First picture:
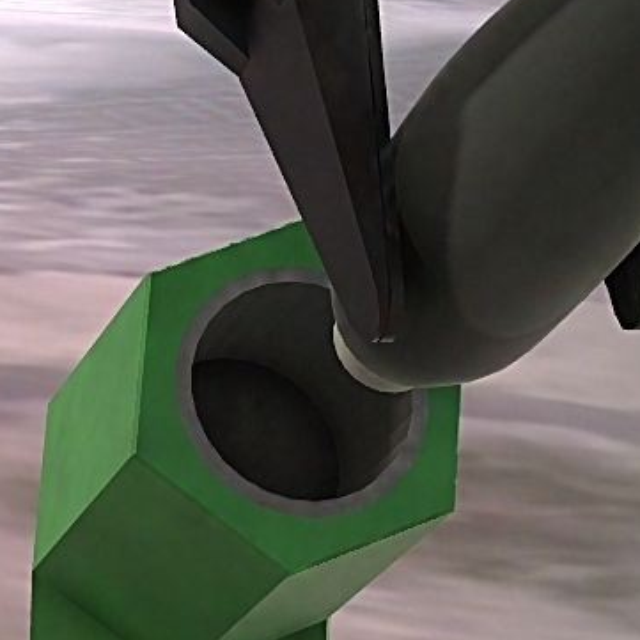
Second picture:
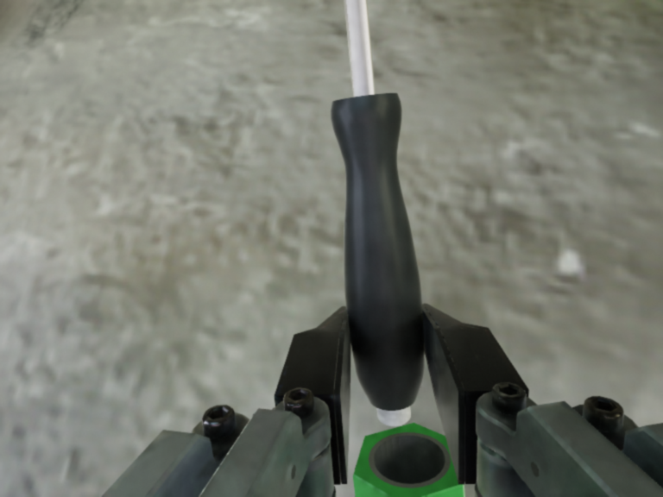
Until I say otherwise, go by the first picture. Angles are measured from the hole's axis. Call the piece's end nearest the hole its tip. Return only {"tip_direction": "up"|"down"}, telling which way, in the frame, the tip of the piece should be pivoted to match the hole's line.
{"tip_direction": "up"}
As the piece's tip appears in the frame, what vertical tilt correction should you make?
Tip tilted up
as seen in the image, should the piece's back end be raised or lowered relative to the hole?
it should be lowered.
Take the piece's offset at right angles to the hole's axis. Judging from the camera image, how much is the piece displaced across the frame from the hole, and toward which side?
3.4 mm toward the right
